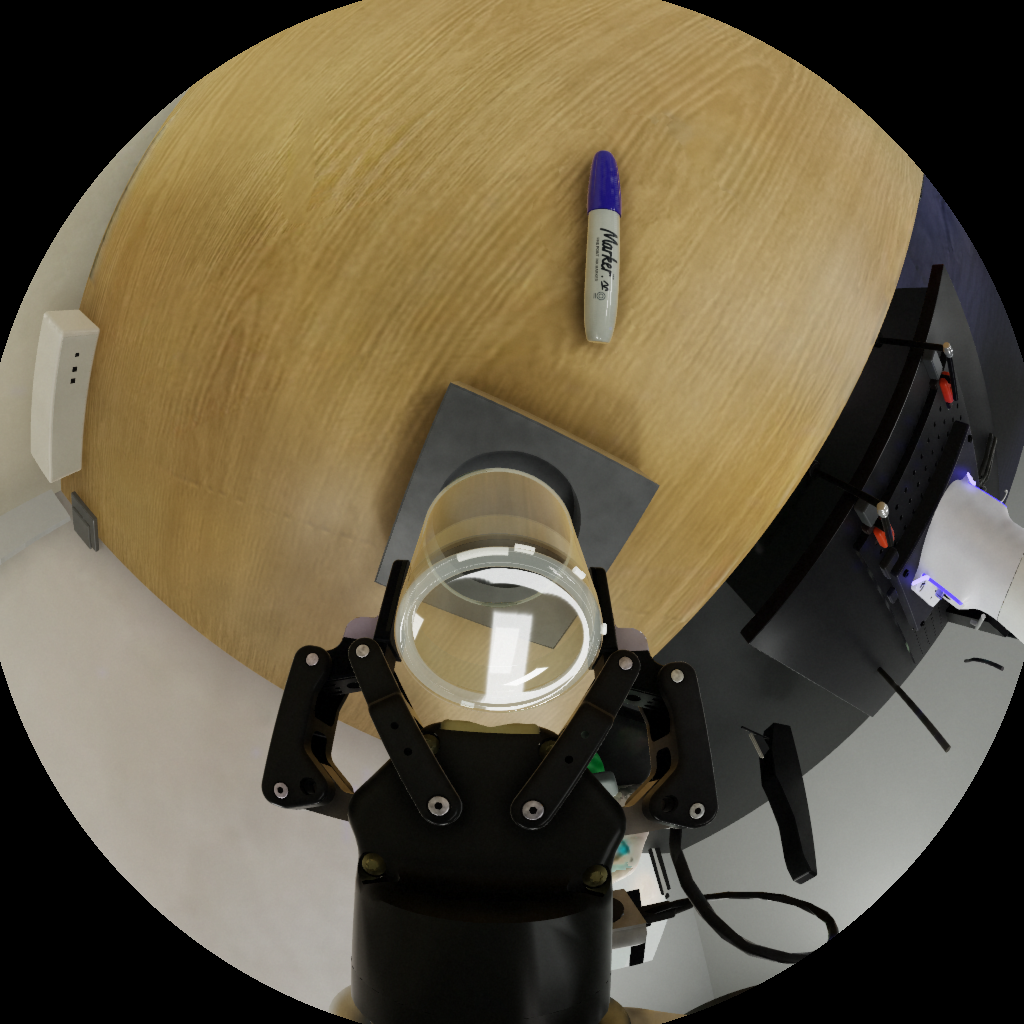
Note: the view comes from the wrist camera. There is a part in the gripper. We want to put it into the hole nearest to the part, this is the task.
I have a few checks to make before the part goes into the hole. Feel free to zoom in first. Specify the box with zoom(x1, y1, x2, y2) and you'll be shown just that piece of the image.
zoom(330, 380, 660, 710)
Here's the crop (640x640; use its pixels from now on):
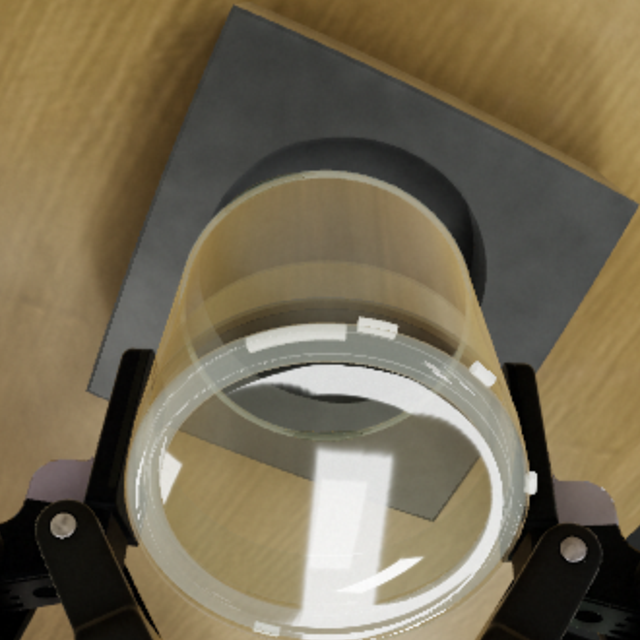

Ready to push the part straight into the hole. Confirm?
No. Move the part 5 mm to the right and 4 mm toward the viewer. Then guide it straight in.

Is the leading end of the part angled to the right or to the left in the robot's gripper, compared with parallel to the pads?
left
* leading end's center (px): (324,313)
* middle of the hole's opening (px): (341,280)
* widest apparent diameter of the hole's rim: 287 px
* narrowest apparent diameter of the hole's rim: 264 px
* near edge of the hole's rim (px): (345,135)
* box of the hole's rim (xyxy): [200, 137, 486, 403]
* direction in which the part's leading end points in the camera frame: [-0.04, -0.34, 0.94]
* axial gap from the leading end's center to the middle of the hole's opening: 15 mm
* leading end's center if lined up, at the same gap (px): (341,301)
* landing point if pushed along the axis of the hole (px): (325,291)
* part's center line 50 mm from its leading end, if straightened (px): (319,414)
